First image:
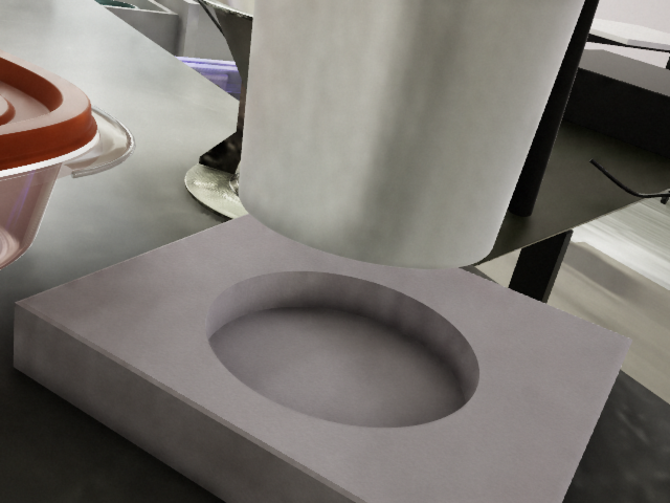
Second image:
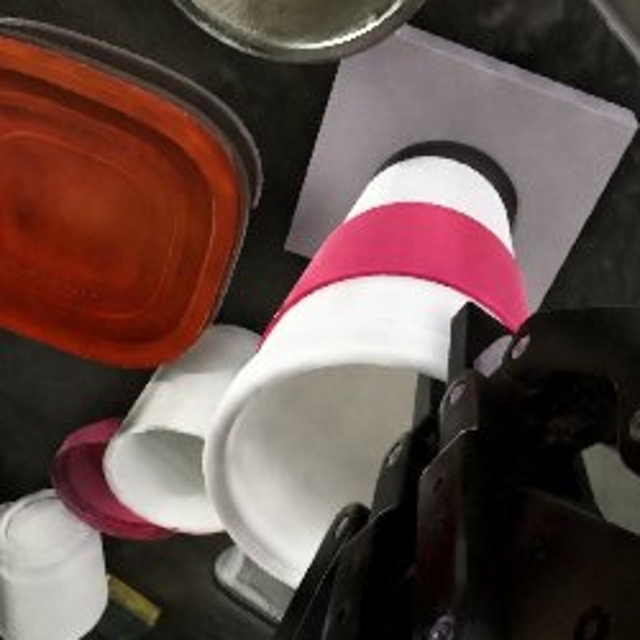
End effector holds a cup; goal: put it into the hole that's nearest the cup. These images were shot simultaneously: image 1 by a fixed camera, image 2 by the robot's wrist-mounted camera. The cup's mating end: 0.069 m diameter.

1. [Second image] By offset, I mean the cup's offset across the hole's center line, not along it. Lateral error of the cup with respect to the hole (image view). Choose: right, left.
Left
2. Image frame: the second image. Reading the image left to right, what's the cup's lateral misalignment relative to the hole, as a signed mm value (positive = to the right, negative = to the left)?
-3.4 mm
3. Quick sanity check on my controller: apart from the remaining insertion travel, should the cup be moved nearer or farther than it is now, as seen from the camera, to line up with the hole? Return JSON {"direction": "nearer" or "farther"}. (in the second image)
{"direction": "farther"}
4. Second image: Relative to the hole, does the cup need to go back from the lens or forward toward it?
Back from the lens, 8.1 mm.
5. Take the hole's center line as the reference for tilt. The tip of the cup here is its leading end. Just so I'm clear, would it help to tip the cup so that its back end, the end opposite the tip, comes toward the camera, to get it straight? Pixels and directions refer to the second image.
No
